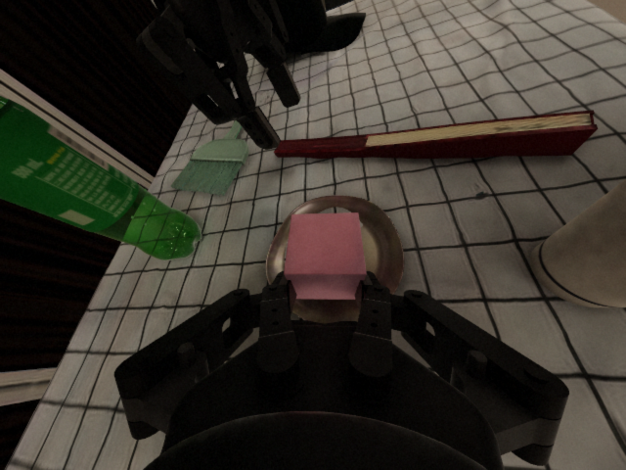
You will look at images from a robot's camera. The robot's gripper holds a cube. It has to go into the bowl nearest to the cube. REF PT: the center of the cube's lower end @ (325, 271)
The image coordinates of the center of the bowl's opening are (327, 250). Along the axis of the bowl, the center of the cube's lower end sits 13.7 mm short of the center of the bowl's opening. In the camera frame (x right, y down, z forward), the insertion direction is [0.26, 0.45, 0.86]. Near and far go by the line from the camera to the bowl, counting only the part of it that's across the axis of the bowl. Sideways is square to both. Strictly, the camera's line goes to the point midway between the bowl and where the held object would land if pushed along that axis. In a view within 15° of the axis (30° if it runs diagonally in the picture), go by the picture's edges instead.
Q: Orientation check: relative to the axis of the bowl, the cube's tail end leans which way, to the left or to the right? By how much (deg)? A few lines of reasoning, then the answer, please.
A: Lower end at (325, 271)
50 mm back along its center line: (324, 239)
If it were straight, that would be at (309, 249)
The difference has a component of 17.8 px to the right
At about 1.49 px/mm, that's 17.8 / 1.49 = 11.9 mm
Its tail end leans asin(11.9 / 50) = 14° that way, so its lower end points to the left
=> right, 14 degrees
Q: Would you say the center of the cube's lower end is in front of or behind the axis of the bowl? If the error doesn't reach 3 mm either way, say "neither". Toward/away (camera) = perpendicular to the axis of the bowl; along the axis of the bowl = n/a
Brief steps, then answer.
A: Lower end at (325, 271), bowl at (327, 250)
Gap along the axis ≈ 13.7 mm
Pushed straight in, it lands at (328, 275)
Its miss has a component of 21.7 px toward the viewer
Scale that way ≈ 0.96 px/mm
Offset = 21.7 / 0.96 = 22.6 mm
=> in front
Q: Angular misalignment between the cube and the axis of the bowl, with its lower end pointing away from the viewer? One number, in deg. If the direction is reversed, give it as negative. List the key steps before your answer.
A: Lower end at (325, 271)
50 mm back along its center line: (324, 239)
If it were straight, that would be at (309, 249)
The difference has a component of 2.0 px away from the viewer
At about 1.31 px/mm, that's 2.0 / 1.31 = 1.5 mm
Its tail end leans asin(1.5 / 50) = 2° that way, so its lower end points toward the viewer
=> -2
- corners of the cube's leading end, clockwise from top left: (298, 247), (351, 246), (357, 300), (294, 299)
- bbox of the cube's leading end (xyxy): [294, 246, 357, 300]
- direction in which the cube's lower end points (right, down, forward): [0.06, 0.58, 0.81]
